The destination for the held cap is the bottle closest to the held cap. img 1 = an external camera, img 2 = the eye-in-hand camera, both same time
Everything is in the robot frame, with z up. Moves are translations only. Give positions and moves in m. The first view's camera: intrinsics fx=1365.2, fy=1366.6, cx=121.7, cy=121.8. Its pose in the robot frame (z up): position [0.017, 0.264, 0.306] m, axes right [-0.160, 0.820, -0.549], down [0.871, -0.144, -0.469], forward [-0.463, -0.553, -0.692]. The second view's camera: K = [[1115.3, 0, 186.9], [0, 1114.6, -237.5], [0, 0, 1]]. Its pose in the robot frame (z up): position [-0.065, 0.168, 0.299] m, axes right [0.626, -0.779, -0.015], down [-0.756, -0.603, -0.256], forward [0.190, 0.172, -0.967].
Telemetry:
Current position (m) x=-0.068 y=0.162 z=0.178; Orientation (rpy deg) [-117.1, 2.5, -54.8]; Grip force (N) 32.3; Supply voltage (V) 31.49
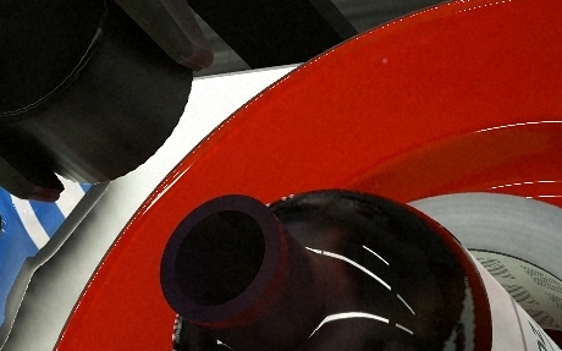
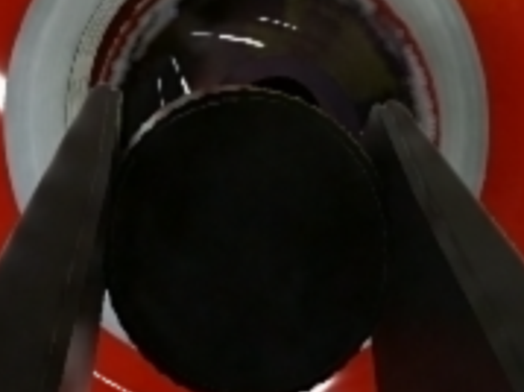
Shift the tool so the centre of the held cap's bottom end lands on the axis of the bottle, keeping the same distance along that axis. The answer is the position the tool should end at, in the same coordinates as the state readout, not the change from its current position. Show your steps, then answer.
Now at x=-0.068 y=0.162 z=0.178
Move by x=0.009 y=-0.002 z=0.000
x: -0.068 + 0.009 = -0.059
y: 0.162 - 0.002 = 0.160
z: 0.178 + 0.000 = 0.178
=> x=-0.059 y=0.160 z=0.178
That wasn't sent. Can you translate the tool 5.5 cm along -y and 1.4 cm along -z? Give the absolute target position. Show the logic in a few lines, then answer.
Now at x=-0.068 y=0.162 z=0.178
Move by x=0.000 y=-0.055 z=-0.014
x: -0.068 + 0.000 = -0.068
y: 0.162 - 0.055 = 0.107
z: 0.178 - 0.014 = 0.164
=> x=-0.068 y=0.107 z=0.164
